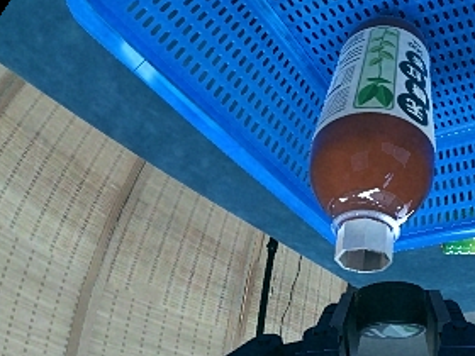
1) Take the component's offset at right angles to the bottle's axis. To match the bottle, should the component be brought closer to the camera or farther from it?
Closer
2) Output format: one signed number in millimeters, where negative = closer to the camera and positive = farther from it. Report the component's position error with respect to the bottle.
5
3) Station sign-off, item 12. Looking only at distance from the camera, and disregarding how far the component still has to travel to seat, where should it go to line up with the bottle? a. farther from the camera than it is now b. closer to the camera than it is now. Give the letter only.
b
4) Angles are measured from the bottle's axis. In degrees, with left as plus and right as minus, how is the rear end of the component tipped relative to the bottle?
-4°
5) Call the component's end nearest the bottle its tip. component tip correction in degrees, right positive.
4
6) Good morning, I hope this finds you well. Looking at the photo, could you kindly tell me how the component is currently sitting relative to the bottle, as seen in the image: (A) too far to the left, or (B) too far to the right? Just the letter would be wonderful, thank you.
B
